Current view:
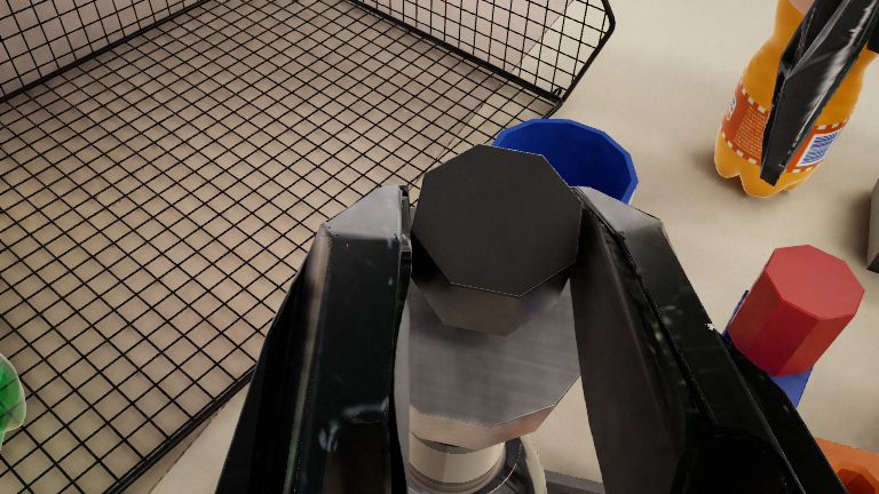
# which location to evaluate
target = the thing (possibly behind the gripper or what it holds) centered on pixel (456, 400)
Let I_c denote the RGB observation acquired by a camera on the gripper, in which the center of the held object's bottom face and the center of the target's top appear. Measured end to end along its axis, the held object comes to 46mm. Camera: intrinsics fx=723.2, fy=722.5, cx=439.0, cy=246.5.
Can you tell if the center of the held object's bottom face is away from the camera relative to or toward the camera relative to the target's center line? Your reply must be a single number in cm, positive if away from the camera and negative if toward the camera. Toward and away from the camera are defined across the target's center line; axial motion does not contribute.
-0.54
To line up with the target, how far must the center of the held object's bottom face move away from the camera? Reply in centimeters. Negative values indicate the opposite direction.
0.54
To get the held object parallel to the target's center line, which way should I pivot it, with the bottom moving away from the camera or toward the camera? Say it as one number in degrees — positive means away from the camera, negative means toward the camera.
-15
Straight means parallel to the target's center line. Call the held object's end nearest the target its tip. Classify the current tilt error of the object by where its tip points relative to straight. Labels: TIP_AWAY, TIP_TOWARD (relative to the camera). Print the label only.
TIP_AWAY
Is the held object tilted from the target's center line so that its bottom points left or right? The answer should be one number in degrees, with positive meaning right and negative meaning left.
-2
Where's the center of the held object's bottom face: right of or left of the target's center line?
Right
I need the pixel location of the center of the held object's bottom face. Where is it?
[469, 338]
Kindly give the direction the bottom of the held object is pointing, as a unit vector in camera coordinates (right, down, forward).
[-0.04, 0.43, 0.90]
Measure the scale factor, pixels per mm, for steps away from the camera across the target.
4.1
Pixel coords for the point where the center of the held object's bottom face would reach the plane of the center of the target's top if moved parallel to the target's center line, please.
[457, 423]
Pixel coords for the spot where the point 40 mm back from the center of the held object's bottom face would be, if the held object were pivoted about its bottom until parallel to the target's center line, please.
[491, 175]
